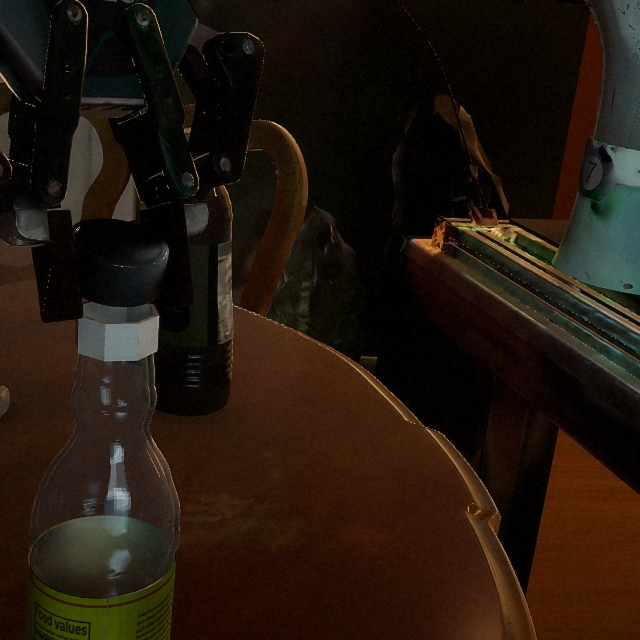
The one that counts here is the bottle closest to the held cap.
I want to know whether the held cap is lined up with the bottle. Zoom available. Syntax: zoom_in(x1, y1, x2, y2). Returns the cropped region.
zoom_in(20, 190, 200, 370)
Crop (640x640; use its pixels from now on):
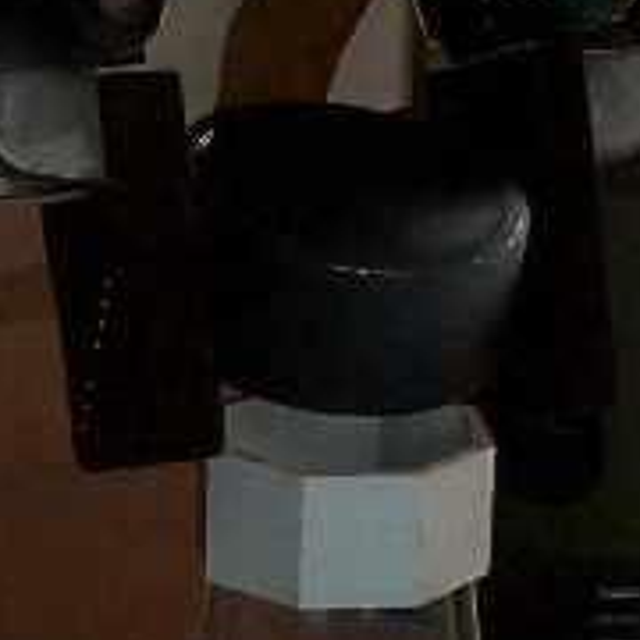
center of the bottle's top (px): (347, 426)
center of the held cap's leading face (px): (327, 329)
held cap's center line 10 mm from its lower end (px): (342, 243)
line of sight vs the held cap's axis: 61°
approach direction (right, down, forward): [-0.11, 0.94, 0.32]
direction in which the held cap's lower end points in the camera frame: [-0.25, 0.84, 0.48]
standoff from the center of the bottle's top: 7.6 mm
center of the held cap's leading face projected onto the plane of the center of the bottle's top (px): (324, 401)
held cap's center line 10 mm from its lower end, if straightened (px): (331, 234)
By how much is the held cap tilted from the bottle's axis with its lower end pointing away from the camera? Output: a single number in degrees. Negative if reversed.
12
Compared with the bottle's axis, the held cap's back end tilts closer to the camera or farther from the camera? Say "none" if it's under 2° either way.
closer
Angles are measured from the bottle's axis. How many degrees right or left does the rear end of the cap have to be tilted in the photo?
6° left.
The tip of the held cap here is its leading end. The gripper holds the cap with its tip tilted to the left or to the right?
The tip is tilted to the left.
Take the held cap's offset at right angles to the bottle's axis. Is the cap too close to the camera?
No.
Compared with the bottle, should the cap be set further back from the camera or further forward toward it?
Further forward
